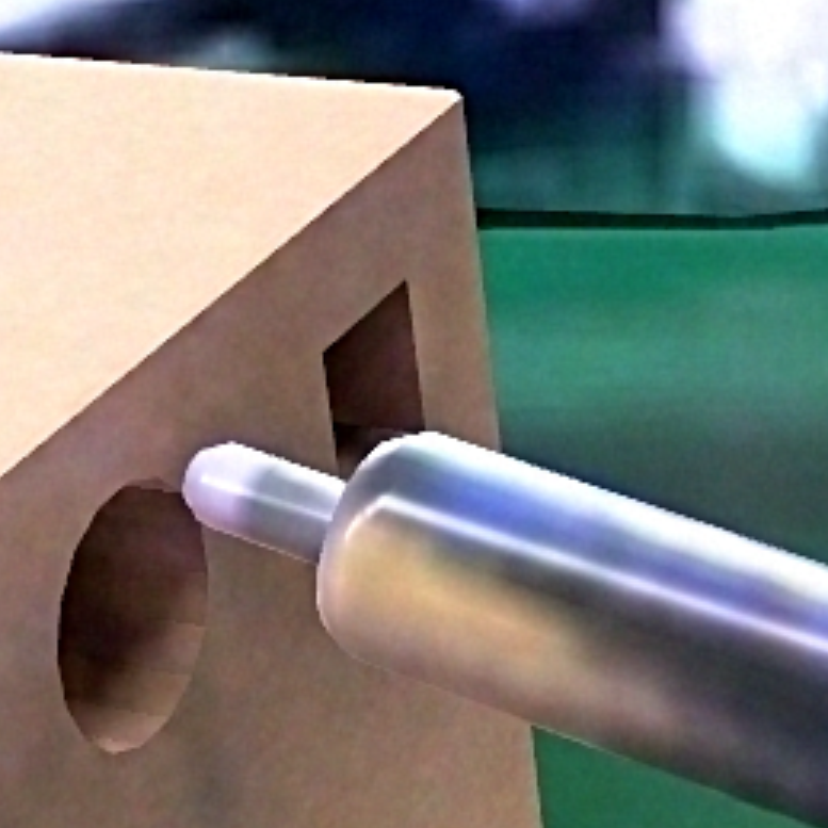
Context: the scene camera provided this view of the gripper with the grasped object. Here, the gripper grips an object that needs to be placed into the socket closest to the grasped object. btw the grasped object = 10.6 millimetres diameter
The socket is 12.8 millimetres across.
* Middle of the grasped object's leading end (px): (198, 476)
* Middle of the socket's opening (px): (135, 615)
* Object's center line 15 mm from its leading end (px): (485, 578)
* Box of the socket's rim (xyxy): [56, 478, 208, 750]
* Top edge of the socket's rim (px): (156, 477)
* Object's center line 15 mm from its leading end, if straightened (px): (487, 519)

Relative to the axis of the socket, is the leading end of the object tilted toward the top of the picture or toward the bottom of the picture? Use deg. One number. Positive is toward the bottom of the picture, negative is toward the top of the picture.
-9.8

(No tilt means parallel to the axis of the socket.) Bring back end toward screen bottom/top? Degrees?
Toward screen top, 9.8°

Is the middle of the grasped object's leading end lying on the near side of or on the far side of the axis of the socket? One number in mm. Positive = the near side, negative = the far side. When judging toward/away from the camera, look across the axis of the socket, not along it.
0.0

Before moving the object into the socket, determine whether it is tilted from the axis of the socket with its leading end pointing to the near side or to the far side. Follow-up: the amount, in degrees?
4.9° to the near side

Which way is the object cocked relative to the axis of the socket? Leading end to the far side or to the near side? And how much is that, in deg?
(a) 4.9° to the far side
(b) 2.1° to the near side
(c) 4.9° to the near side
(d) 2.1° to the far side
c
